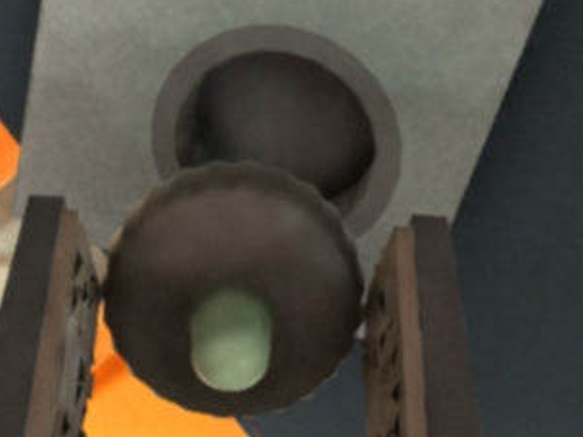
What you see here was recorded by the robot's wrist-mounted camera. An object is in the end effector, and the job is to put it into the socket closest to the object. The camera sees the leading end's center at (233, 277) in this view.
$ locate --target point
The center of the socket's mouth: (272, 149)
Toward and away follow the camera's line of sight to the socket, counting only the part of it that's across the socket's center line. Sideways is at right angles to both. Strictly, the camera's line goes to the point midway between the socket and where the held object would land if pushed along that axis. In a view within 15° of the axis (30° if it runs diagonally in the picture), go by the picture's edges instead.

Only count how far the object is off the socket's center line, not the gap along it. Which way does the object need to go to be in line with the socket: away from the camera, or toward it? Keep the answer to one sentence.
It needs to go toward the camera.
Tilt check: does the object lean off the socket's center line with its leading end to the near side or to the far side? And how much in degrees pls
10° to the far side
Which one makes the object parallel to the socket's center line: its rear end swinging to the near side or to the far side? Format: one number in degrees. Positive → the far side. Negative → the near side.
10
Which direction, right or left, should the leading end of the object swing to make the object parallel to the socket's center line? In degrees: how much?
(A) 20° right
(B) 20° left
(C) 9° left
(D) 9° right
D
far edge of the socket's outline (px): (233, 229)
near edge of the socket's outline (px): (315, 60)
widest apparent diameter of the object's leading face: 254 px
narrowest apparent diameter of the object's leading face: 230 px
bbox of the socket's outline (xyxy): [174, 50, 375, 240]
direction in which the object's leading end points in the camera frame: [0.02, -0.31, 0.95]
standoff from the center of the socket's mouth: 38.5 mm
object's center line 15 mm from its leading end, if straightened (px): (206, 336)
